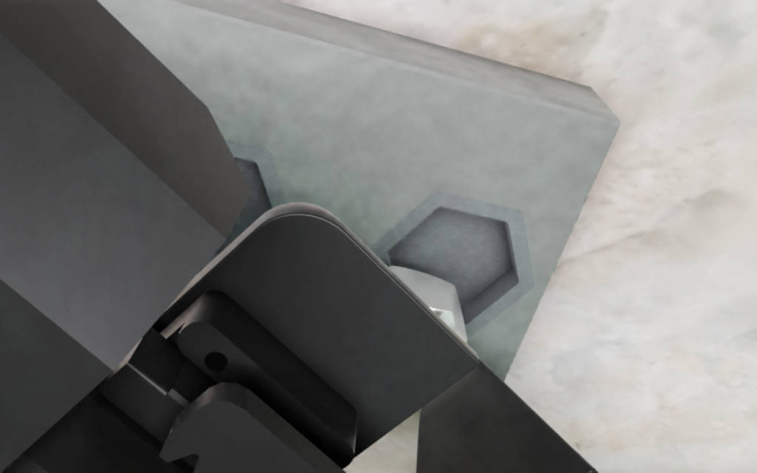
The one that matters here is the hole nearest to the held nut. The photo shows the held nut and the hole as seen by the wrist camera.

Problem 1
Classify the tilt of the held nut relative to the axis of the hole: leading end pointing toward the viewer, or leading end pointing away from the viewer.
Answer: Away

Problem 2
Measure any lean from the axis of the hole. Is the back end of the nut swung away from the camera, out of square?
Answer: No

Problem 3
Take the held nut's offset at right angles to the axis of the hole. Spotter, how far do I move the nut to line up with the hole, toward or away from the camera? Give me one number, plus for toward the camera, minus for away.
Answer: +3 mm

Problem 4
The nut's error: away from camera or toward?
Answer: Away from the camera.

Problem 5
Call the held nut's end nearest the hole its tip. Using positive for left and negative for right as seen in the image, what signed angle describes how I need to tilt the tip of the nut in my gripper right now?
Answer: 10°

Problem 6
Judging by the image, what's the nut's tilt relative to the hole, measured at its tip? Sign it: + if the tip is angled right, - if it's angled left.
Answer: 10°

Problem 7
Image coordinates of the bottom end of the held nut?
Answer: [407, 315]

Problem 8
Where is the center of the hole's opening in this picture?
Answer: [453, 267]

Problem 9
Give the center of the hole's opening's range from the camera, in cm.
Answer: 18.1 cm

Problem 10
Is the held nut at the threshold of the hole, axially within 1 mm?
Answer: No

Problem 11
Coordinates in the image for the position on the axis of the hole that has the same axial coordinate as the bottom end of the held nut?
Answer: [460, 295]

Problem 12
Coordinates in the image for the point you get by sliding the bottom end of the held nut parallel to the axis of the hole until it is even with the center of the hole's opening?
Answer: [403, 287]
